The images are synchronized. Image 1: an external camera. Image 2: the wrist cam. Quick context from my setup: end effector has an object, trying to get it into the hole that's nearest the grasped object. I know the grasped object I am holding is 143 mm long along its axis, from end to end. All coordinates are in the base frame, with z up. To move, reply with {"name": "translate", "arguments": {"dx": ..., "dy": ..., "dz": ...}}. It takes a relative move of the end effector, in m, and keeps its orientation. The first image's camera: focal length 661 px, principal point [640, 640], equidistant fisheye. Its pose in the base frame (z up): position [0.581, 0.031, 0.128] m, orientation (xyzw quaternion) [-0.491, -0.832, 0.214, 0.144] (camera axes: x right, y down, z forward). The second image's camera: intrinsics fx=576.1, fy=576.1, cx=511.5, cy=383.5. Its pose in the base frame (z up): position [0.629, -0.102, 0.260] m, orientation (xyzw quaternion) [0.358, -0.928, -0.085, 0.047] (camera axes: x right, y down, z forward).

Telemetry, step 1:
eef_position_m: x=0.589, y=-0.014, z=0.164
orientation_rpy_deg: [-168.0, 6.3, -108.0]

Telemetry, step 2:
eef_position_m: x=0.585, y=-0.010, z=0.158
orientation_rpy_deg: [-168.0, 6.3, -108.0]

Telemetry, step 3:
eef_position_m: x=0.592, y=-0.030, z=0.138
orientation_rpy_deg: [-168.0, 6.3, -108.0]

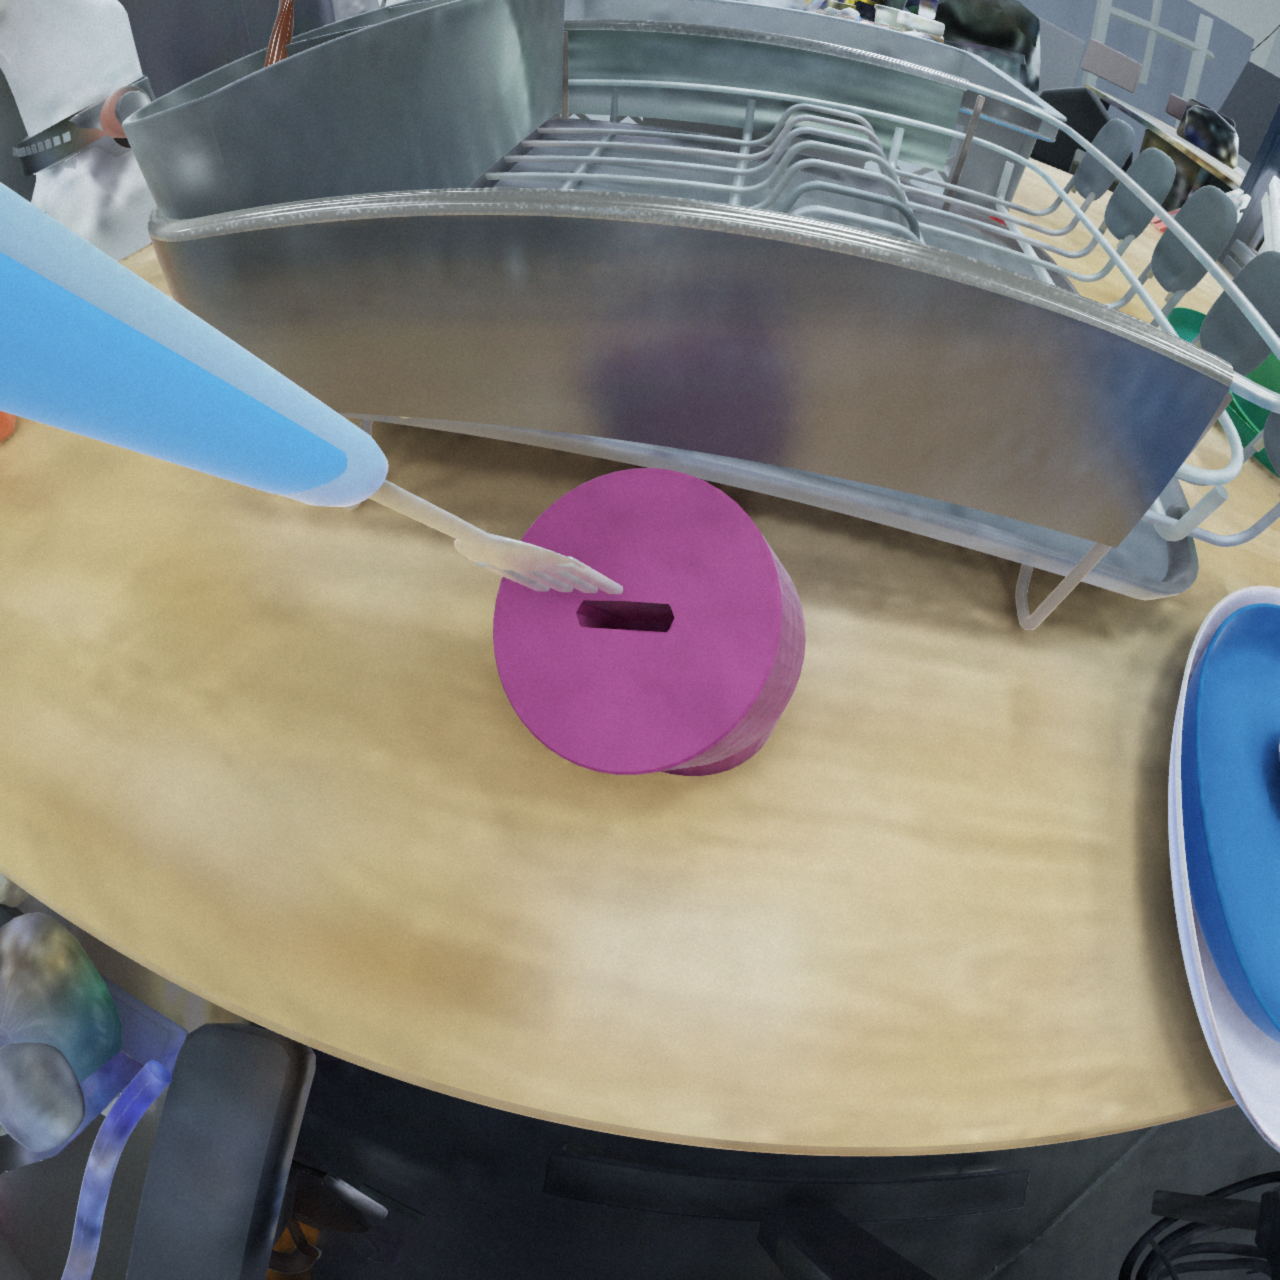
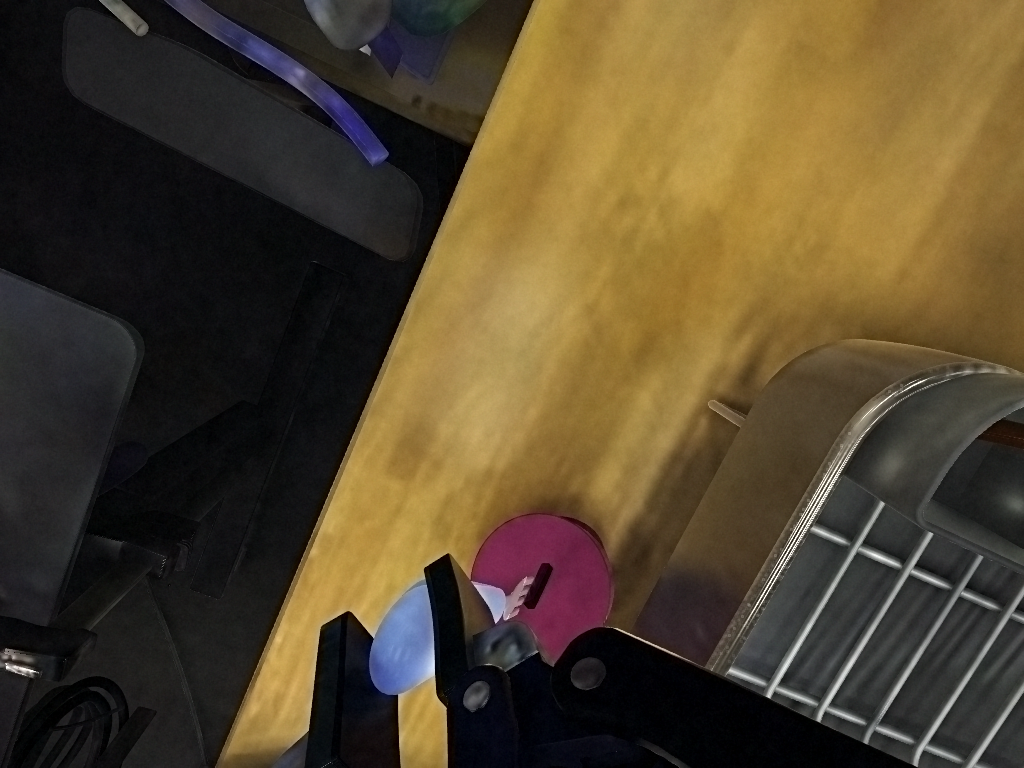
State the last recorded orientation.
[-168.0, 6.3, -108.0]
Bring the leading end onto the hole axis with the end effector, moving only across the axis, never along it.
{"name": "translate", "arguments": {"dx": 0.001, "dy": -0.003, "dz": -0.001}}
